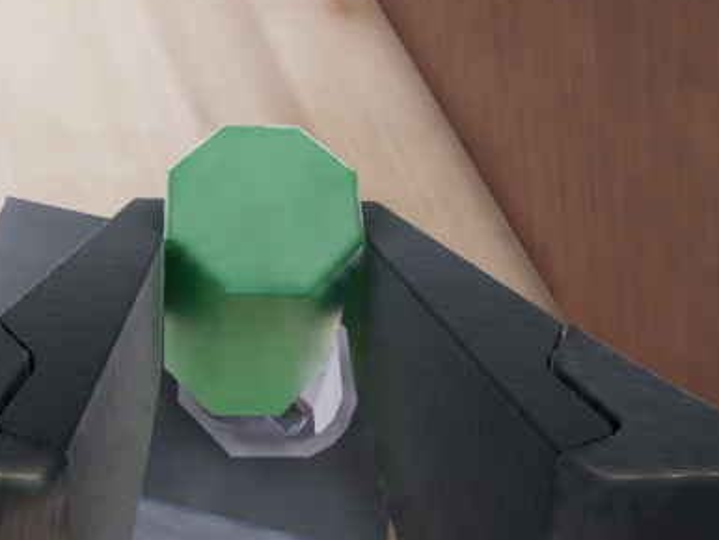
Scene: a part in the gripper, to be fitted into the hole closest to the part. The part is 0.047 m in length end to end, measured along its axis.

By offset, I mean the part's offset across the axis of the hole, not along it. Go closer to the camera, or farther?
Farther.

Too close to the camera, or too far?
Too close.

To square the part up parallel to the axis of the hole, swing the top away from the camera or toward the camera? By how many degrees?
1° away

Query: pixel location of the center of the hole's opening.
[266, 365]

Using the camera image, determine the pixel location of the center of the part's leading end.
[237, 379]

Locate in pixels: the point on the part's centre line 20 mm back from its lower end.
[246, 316]

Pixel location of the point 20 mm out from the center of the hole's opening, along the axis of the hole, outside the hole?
[279, 299]

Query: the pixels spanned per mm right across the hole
7.1

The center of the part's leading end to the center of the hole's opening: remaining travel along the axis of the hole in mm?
0.6 mm

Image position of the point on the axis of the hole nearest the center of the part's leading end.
[266, 363]

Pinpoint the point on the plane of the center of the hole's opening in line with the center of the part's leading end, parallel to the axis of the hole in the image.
[237, 381]

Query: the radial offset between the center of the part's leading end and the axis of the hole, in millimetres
4.8
